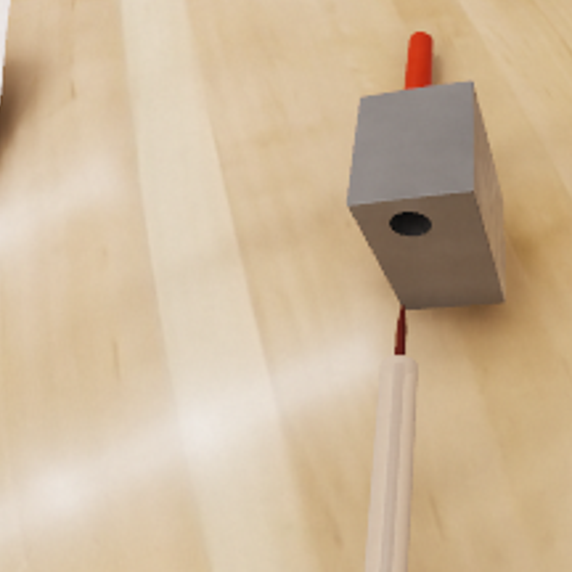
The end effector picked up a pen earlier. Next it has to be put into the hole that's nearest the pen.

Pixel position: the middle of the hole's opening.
(410, 224)

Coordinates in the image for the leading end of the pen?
(402, 305)

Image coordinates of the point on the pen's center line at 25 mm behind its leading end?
(396, 402)

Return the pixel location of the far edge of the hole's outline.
(409, 236)

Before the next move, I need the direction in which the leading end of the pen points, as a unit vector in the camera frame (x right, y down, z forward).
[0.06, -0.86, 0.50]

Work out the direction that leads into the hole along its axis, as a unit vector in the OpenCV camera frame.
[0.07, -0.92, 0.38]

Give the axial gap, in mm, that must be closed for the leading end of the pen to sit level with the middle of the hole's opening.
17.9 mm

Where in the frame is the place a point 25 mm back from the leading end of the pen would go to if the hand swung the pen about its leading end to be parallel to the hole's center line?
(395, 409)

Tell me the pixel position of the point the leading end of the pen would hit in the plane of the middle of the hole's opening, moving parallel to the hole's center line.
(407, 240)

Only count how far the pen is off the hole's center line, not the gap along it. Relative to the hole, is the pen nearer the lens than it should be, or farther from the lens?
Farther

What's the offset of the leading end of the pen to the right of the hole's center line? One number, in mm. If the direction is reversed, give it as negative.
-0.5

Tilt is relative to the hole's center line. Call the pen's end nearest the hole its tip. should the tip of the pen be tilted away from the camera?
no
